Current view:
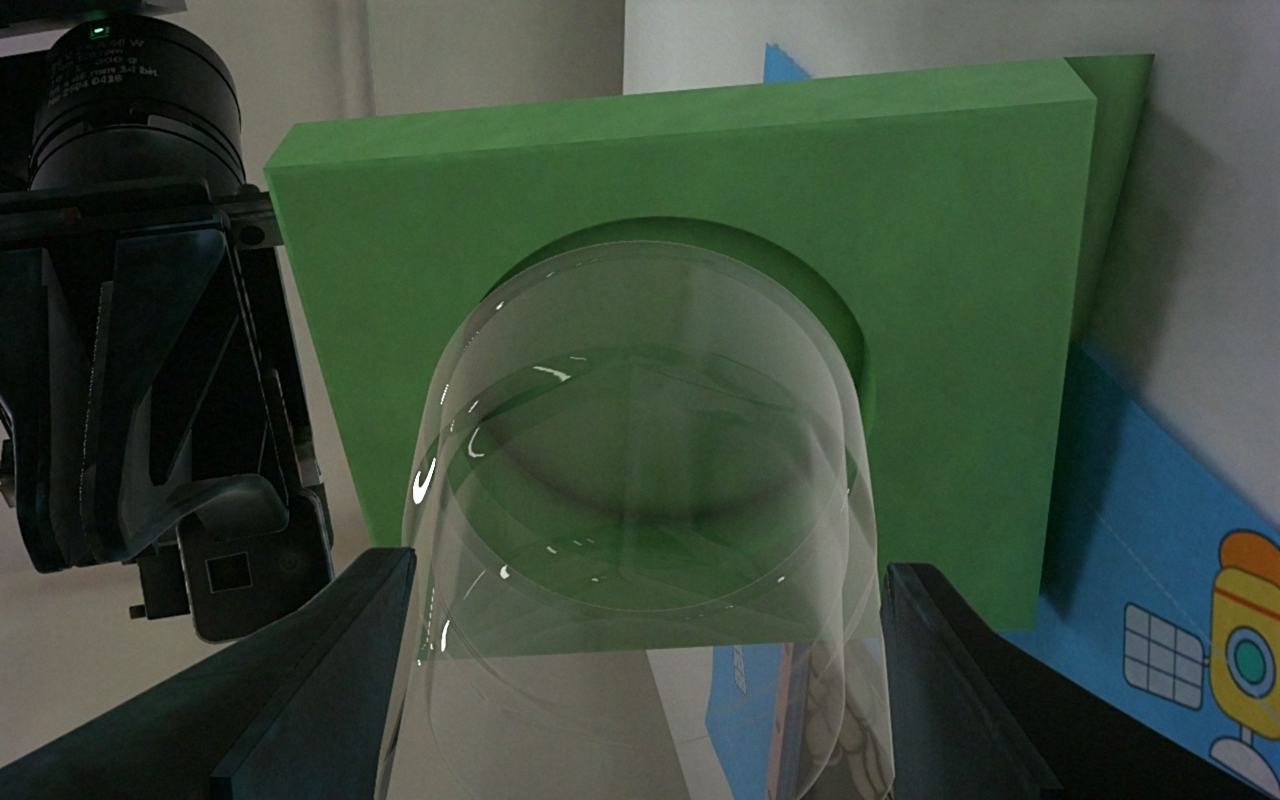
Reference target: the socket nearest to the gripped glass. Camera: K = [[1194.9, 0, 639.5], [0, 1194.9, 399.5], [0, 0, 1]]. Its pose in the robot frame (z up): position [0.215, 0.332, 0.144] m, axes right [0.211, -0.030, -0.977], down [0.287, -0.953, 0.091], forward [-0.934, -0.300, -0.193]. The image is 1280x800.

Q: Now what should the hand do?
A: Swing the gripped glass's back end 7.0° farther from the camera, pivoting on its leading end. Shift the gripped glass 4 mm right and 1 mm closer to the camera. Then push it straight in.

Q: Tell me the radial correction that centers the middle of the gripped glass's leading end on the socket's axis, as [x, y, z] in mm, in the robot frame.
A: [1.0, 0.4, -3.6]

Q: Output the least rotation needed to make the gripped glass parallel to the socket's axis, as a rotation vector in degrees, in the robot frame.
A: [2, -1, -7]

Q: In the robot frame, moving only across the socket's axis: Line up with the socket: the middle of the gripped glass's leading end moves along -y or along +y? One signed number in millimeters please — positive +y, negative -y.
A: 0

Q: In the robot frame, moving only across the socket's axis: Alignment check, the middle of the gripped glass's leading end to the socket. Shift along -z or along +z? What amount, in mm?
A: -z, 4 mm
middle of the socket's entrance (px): x=661, y=410
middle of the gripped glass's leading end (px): x=642, y=444
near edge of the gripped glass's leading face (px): x=647, y=238
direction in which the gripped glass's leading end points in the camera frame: [0.02, -0.45, 0.89]
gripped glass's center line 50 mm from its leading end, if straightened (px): x=634, y=629
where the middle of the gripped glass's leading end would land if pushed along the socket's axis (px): x=643, y=412
